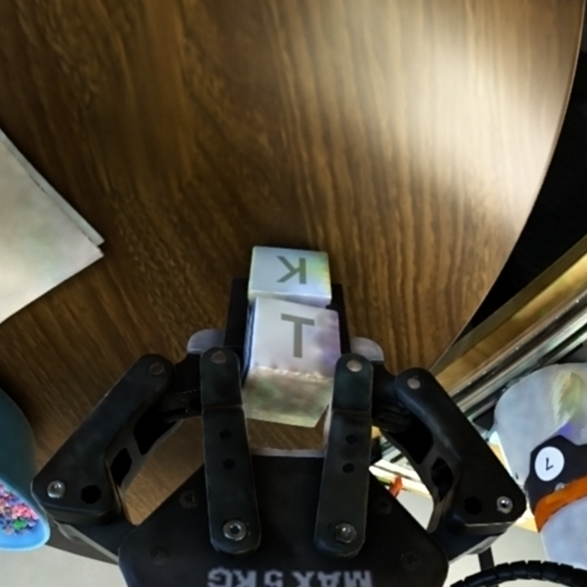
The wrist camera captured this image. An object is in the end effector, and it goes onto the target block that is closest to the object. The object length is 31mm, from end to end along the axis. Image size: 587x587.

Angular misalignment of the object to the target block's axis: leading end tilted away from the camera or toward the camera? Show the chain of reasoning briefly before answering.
If it were straight, the object would be seen about 44° from end-on
It's seen about 48° from end-on
Its rear end leans 48 - 44 = 4° away from the camera, so its leading end points toward the camera
Answer: Toward
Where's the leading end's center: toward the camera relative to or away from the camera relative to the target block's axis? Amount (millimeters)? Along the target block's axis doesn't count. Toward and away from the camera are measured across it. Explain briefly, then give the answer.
Leading end at (286, 329), target block at (286, 324)
Gap along the axis ≈ 3.0 mm
Pushed straight on, it lands at (286, 324)
Its miss has a component of 0.3 px toward the camera
Scale that way ≈ 1.97 px/mm
Offset = 0.3 / 1.97 = 0.2 mm
Answer: Toward, 0.2 mm
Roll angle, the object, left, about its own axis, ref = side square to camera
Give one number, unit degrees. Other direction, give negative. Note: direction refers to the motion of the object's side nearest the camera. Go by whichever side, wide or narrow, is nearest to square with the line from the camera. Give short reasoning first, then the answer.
Across its leading end, its midline runs from (246, 321) to (325, 337)
Square to the camera, that would run from (246, 328) to (327, 330)
So it's rolled about 14° right
Answer: -14
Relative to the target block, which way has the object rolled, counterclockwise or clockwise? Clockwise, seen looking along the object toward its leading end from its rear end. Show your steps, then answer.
Across its leading end, its midline runs from (246, 321) to (325, 337)
Matched to the target block, that would run from (246, 326) to (326, 332)
So it's rolled about 11° clockwise
Answer: Clockwise
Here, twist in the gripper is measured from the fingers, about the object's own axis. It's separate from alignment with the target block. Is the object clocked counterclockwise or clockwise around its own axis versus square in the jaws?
Clockwise
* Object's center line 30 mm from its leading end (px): (285, 398)
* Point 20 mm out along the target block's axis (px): (285, 365)
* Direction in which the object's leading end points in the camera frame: [-0.01, -0.72, 0.70]
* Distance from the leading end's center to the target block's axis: 0.2 mm
